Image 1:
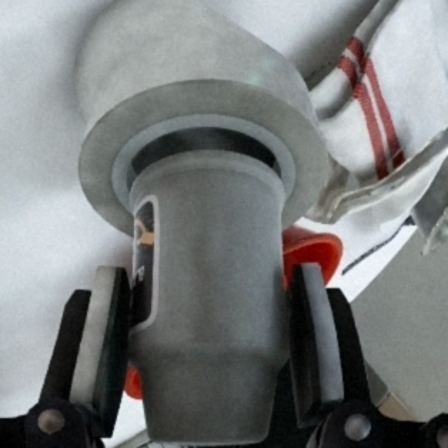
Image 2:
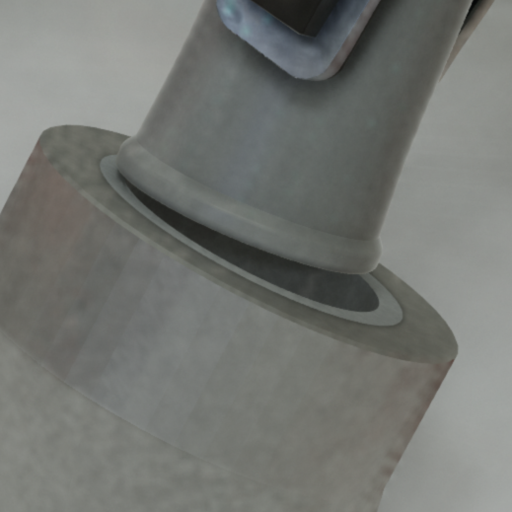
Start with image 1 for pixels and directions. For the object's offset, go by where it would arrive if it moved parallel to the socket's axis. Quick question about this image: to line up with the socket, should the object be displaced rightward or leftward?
It should be displaced leftward.

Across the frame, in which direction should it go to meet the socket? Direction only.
left

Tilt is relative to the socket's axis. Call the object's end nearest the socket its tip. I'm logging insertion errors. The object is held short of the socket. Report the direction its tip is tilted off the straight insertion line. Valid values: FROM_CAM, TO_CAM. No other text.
TO_CAM

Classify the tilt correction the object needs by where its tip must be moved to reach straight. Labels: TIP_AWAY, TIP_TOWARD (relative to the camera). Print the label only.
TIP_AWAY

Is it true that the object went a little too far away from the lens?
Yes
